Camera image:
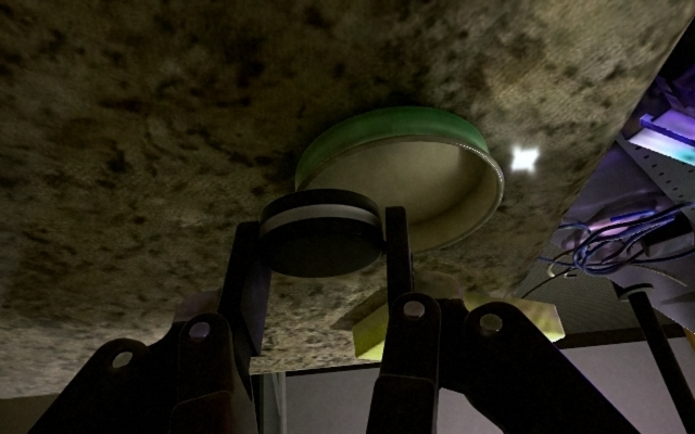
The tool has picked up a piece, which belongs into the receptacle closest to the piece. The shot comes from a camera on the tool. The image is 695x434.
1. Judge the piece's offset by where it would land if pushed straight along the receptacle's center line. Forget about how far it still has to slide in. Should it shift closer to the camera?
No
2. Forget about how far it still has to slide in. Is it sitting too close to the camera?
Yes
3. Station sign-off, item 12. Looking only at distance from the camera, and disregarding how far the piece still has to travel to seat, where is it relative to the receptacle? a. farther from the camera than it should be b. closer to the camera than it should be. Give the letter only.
b
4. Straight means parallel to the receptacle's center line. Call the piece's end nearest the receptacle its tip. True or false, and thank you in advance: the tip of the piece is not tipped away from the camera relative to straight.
True
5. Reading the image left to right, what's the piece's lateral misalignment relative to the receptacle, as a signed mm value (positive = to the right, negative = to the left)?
-26.4 mm
